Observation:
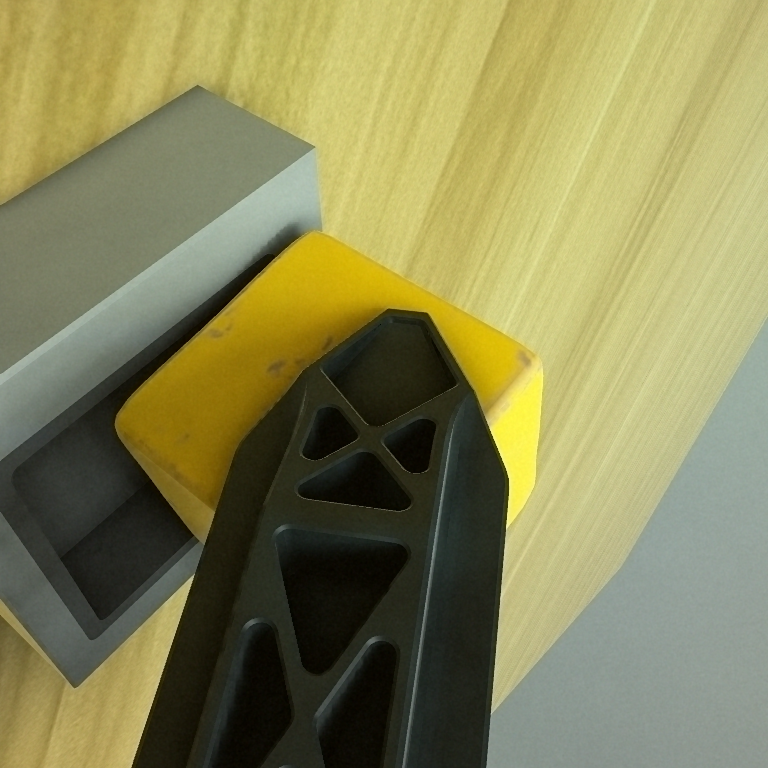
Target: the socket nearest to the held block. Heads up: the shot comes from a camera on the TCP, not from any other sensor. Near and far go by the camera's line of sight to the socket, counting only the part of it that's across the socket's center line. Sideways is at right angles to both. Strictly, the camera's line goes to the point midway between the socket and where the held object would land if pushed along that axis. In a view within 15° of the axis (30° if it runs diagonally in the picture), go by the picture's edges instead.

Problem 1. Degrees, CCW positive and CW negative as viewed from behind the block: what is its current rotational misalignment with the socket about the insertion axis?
9°

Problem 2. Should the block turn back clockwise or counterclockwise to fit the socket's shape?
clockwise

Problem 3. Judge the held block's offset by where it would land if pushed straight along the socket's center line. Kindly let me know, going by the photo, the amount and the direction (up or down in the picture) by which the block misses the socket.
Up, 14.5 mm
